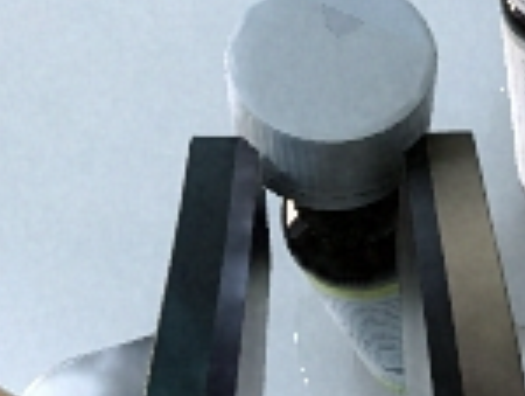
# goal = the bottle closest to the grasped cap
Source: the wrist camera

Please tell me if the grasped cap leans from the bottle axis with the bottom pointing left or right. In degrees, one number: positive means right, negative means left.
-12
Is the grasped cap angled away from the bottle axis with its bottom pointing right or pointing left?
left
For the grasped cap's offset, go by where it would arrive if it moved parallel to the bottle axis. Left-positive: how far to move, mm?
0.7 mm
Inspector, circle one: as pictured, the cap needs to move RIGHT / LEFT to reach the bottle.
Left
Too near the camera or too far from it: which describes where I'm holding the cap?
Too near the camera.
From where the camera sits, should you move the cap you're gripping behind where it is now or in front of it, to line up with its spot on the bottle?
Behind
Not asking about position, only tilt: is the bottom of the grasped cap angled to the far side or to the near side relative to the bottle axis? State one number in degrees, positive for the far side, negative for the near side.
7
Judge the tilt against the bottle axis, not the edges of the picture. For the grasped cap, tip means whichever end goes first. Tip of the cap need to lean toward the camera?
Yes
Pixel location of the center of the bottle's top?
[347, 174]
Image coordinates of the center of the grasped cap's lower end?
[331, 124]
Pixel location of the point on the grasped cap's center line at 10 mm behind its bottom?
[331, 72]
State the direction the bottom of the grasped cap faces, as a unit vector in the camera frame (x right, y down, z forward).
[0.00, 0.65, 0.76]
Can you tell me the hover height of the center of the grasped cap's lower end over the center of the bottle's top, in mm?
16.5 mm
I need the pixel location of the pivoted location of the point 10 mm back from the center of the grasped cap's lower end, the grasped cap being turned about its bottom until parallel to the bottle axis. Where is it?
[309, 71]
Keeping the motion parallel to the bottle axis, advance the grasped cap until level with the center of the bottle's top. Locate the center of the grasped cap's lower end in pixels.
[362, 194]
